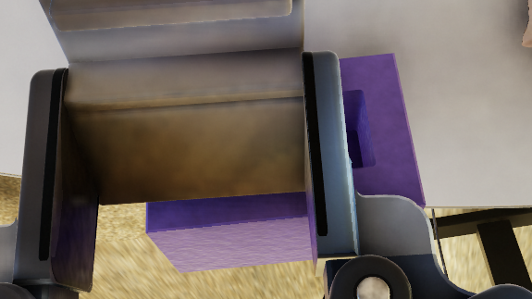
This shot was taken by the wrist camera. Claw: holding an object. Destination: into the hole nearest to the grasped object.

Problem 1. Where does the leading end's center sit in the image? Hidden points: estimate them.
(204, 160)
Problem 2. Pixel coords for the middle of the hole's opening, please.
(276, 136)
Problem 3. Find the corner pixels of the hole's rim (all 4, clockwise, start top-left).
(183, 108), (363, 89), (376, 166), (185, 186)
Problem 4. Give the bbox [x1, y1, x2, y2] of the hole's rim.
[183, 89, 376, 186]
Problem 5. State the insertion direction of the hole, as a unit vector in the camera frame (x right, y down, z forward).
[0.07, 0.42, 0.91]
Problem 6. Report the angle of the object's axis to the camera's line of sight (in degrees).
33.1°
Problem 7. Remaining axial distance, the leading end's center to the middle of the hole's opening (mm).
10.5 mm
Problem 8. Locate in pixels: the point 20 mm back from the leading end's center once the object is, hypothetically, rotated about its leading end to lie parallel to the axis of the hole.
(185, 114)
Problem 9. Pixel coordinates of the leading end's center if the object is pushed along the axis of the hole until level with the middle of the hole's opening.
(211, 179)
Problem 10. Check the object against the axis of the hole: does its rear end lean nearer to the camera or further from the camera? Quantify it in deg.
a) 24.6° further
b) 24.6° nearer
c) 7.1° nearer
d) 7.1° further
d
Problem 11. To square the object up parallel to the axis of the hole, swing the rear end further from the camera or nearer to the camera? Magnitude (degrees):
Nearer, 7.1°
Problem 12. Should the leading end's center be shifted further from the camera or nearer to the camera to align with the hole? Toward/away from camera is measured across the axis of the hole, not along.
Further
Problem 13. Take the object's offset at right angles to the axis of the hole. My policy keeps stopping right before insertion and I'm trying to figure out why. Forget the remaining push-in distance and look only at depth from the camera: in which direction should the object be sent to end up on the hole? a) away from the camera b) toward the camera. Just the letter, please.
a
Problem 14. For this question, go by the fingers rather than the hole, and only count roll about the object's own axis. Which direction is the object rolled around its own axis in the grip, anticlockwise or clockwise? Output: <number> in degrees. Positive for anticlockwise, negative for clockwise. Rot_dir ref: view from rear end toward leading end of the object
+0.6
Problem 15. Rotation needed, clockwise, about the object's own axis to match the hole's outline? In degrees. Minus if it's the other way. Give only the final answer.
-0.9
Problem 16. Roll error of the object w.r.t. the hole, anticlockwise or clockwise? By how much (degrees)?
Clockwise, 0.9°
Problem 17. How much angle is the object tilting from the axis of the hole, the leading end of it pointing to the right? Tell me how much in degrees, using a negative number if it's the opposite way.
-3.7
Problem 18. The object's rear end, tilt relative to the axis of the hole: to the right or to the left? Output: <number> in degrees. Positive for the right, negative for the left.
+3.7
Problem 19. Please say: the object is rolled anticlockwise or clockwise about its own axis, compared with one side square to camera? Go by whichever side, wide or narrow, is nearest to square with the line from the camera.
Clockwise
